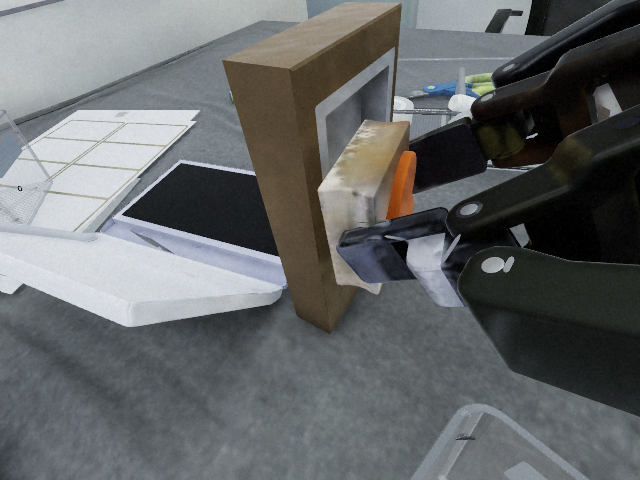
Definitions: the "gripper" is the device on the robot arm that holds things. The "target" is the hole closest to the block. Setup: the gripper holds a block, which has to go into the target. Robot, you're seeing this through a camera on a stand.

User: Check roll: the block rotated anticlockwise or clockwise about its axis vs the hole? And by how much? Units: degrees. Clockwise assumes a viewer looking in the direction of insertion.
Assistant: 0°
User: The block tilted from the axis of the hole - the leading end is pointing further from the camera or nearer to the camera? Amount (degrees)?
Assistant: 4° nearer
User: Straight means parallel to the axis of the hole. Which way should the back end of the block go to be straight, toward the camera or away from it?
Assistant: Toward the camera, by 4°.
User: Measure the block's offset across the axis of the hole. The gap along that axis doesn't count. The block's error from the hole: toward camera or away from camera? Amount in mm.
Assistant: Toward camera, 14.3 mm.
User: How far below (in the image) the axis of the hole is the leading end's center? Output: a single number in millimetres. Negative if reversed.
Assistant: 22.9
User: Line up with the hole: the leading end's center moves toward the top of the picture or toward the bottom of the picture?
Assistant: up
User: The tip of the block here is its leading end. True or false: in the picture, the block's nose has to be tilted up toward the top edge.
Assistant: True
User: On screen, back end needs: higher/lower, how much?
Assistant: Lower, 9°
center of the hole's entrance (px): (360, 150)
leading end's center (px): (349, 203)
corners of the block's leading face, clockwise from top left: (364, 118), (370, 212), (336, 285), (316, 189)
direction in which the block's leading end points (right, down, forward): [-0.90, -0.18, 0.39]
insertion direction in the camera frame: [-0.84, -0.34, 0.43]
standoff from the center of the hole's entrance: 8.4 mm
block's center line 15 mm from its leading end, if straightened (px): (383, 215)
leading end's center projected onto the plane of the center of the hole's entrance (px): (332, 198)
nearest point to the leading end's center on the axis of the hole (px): (377, 154)
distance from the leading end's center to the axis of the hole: 27.1 mm
